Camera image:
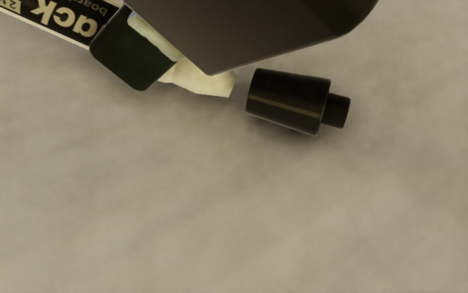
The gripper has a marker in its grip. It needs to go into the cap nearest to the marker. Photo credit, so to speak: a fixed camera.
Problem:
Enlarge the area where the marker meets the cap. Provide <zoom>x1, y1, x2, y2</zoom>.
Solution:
<zoom>140, 20, 280, 160</zoom>
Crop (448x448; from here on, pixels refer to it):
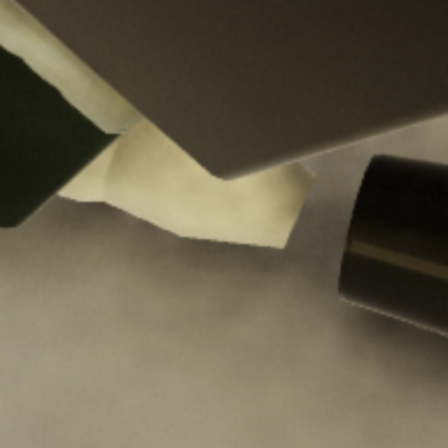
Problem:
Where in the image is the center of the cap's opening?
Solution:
(361, 227)
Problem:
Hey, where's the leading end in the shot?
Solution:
(299, 211)
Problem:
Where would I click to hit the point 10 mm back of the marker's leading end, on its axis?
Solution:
(209, 170)
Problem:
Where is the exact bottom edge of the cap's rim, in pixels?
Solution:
(344, 298)
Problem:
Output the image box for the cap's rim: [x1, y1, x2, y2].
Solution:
[342, 155, 380, 297]
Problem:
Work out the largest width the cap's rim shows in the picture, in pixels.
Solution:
146
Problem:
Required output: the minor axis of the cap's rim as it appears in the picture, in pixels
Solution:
17
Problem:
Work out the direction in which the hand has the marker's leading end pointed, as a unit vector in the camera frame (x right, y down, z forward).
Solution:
[0.91, 0.41, 0.05]
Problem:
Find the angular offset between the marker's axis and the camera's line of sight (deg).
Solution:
90
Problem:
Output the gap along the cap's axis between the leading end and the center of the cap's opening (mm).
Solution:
6.8
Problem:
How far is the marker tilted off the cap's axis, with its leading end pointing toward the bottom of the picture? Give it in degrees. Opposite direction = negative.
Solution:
11
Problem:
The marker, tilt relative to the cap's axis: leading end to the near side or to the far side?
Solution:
far side
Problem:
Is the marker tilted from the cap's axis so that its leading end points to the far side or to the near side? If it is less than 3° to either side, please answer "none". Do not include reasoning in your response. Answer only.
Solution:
far side
